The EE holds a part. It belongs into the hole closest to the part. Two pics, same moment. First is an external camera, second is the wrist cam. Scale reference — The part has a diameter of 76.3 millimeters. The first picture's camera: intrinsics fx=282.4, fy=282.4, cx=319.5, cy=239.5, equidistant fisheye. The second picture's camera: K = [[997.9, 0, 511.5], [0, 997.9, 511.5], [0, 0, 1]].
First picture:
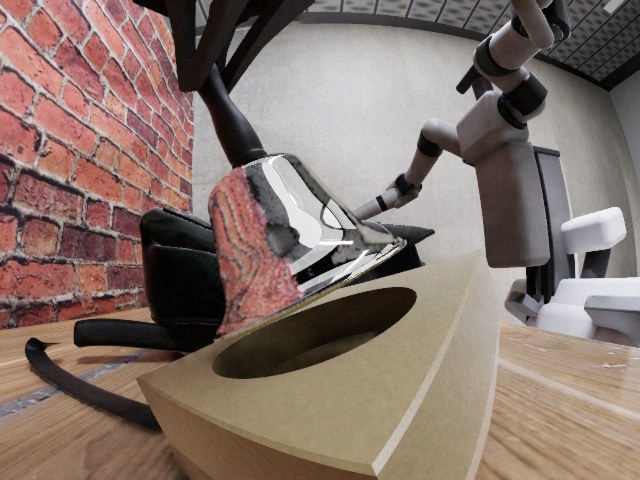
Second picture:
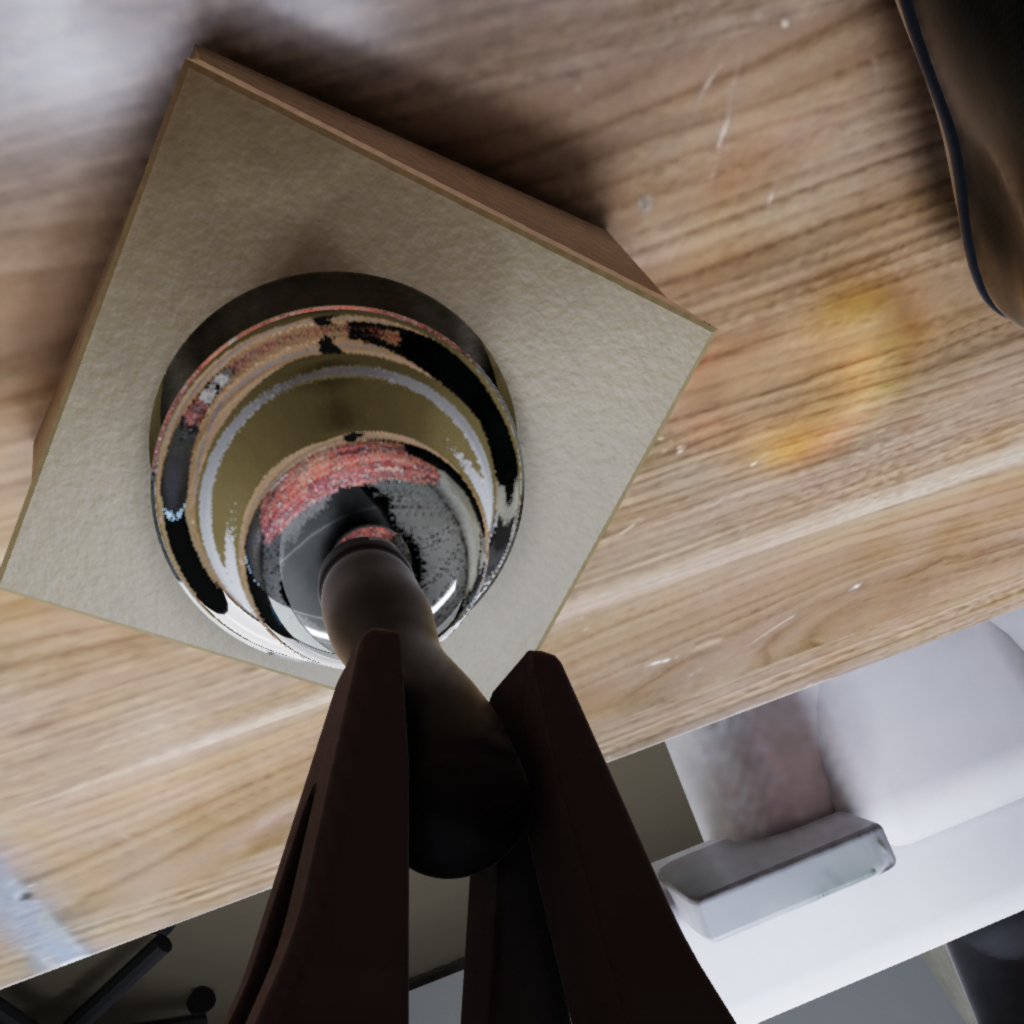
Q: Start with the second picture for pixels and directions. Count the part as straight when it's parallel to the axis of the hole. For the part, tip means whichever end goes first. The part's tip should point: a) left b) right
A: b
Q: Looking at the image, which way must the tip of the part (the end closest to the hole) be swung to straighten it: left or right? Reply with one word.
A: right
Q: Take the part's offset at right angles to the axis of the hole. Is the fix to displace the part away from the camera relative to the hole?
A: No
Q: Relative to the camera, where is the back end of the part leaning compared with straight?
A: Toward the camera
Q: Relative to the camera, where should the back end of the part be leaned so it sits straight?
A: Away from the camera
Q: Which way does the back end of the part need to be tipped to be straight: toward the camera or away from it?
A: The back end needs to be tipped away from the camera.
